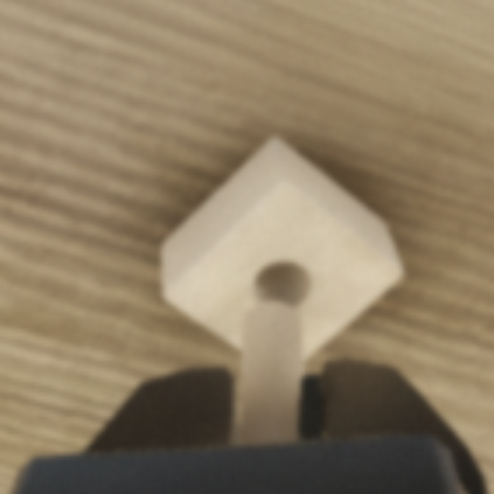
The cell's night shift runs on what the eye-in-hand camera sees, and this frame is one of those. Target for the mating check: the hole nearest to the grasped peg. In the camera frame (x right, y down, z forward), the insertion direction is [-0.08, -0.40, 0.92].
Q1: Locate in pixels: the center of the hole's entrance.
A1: [282, 287]
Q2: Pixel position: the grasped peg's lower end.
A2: [271, 322]
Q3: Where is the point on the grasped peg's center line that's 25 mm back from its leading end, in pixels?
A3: [273, 431]
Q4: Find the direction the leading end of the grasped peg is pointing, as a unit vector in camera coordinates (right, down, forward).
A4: [0.01, -0.40, 0.92]
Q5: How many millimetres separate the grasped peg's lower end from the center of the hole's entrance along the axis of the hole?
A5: 19.2 mm
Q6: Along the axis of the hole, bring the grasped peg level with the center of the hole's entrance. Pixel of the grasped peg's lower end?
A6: [260, 255]
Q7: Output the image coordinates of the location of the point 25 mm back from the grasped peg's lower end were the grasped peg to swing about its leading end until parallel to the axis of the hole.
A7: [291, 431]
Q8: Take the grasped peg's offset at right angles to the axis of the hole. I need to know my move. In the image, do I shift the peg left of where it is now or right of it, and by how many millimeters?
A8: Right of it, 2.7 mm
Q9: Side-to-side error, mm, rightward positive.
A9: -2.7 mm
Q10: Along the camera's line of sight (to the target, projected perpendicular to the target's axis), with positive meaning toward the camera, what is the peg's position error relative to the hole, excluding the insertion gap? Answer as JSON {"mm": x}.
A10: {"mm": 7.1}
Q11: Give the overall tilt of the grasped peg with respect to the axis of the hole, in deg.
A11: 5 degrees
